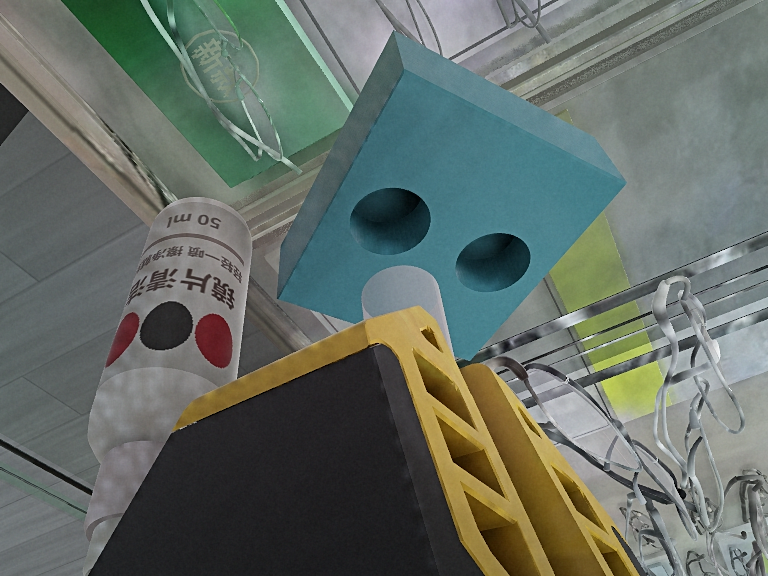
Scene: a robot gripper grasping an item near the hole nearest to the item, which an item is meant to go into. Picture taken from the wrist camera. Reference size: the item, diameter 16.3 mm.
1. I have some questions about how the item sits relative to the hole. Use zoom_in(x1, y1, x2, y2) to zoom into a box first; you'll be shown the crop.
zoom_in(230, 100, 540, 410)
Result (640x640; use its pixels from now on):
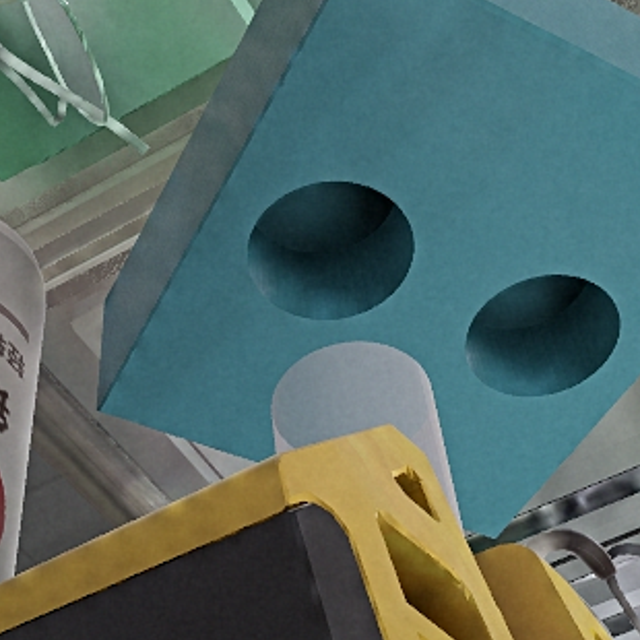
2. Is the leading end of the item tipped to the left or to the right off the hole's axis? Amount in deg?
0°
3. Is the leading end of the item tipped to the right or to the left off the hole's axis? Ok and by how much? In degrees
0°
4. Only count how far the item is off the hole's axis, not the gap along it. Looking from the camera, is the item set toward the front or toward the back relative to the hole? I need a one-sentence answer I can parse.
It is set toward the front.
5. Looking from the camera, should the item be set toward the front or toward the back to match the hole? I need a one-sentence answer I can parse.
It should be set toward the back.
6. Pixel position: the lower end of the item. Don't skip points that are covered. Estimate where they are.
[352, 404]
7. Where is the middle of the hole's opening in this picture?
[330, 253]
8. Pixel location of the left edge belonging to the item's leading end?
[272, 417]
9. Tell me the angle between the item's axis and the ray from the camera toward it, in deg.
42°
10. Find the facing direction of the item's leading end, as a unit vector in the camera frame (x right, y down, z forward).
[-0.09, -0.65, 0.75]
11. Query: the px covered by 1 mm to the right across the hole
8.1
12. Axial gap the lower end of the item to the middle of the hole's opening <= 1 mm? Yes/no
No
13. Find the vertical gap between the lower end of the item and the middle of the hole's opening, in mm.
32.7 mm
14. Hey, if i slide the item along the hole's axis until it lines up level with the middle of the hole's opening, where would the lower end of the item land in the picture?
[324, 224]
